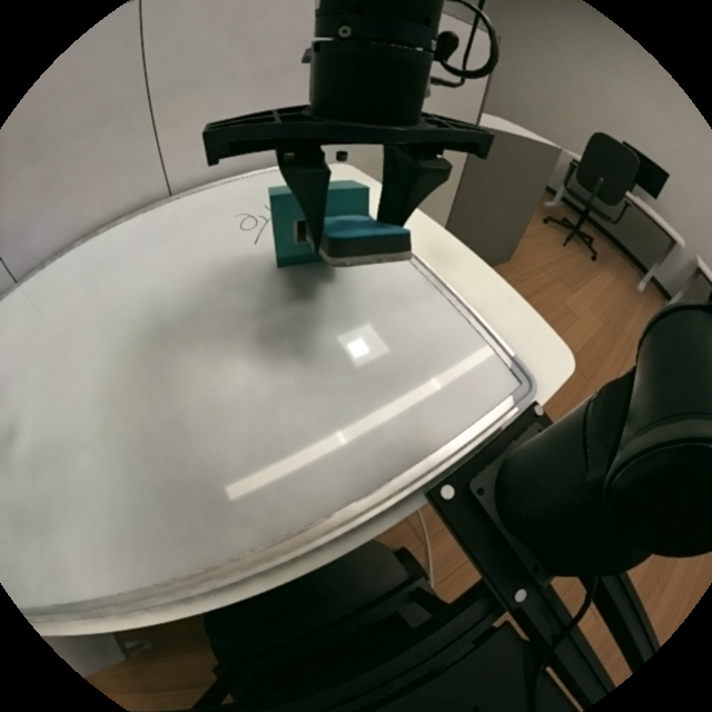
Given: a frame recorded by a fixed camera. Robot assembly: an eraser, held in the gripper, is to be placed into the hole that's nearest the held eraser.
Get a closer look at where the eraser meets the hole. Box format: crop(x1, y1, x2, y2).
crop(270, 180, 400, 310)
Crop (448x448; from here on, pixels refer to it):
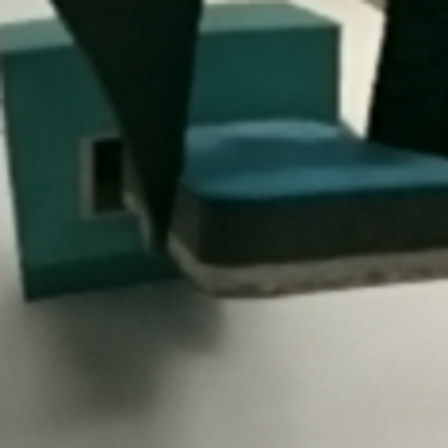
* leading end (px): (214, 158)
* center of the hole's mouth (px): (194, 165)
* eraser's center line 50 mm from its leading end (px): (266, 184)
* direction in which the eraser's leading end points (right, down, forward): [-0.29, -0.51, 0.81]
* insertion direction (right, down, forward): [-0.30, -0.64, 0.71]
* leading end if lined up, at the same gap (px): (196, 168)
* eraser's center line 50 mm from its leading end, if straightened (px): (268, 219)
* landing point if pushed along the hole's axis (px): (212, 155)
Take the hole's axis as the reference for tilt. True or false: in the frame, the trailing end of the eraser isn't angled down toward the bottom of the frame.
True
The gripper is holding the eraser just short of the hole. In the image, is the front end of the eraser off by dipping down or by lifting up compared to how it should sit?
down
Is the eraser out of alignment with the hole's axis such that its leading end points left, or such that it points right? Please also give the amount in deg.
right, 0.2°
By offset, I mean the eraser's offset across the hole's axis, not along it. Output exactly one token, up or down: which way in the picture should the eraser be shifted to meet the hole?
down
